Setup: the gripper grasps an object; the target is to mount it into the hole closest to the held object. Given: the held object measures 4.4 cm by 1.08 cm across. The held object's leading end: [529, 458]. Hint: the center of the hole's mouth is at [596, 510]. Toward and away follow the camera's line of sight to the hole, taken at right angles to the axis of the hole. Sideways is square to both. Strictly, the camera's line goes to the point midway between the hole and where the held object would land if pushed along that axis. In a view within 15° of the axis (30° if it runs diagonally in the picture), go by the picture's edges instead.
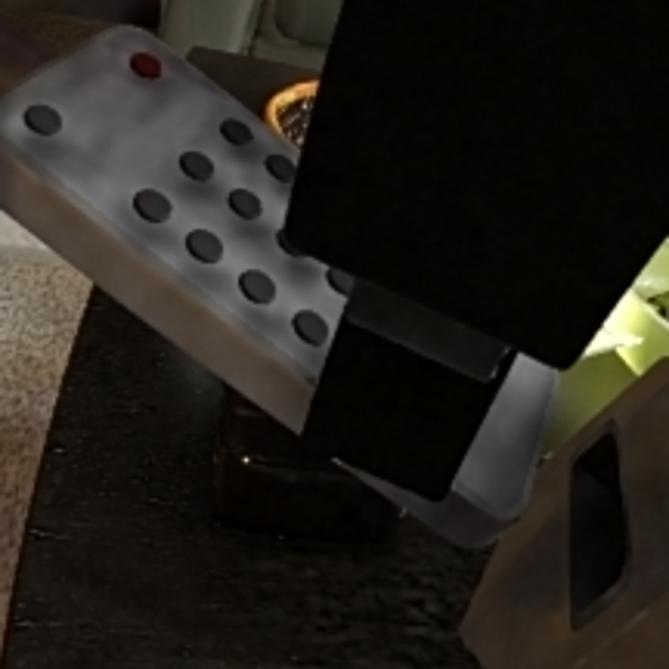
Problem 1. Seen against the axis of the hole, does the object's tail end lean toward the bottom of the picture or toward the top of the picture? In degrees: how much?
1.3° down
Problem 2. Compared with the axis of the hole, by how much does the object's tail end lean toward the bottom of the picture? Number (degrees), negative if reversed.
1.3
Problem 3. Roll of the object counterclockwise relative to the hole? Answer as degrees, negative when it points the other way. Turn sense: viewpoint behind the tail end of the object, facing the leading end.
-12.6
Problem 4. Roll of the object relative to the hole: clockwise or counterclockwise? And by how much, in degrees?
12.6° clockwise
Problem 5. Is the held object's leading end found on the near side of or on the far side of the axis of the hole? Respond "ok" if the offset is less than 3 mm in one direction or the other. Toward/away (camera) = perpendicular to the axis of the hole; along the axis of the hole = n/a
ok
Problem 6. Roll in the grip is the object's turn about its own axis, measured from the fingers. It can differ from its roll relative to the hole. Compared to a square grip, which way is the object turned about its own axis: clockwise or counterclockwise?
Clockwise
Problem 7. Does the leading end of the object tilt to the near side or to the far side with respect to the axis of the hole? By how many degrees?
1.3° to the near side
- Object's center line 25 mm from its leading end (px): [408, 366]
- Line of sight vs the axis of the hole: 65.6°
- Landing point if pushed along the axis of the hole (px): [595, 510]
